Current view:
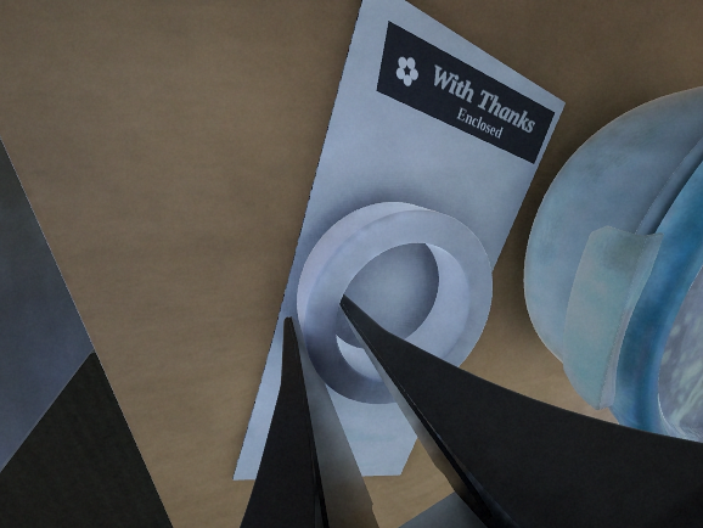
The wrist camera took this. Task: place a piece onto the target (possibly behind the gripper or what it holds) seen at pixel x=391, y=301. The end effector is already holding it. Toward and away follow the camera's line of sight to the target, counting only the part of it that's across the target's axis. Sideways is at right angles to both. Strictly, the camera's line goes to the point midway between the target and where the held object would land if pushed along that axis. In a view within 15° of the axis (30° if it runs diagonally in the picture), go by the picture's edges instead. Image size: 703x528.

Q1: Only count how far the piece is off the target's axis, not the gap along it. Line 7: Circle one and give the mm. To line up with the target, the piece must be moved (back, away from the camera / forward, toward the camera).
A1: Back, away from the camera, 10.8 mm

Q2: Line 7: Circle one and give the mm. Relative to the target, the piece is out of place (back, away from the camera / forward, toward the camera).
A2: Forward, toward the camera, 10.8 mm
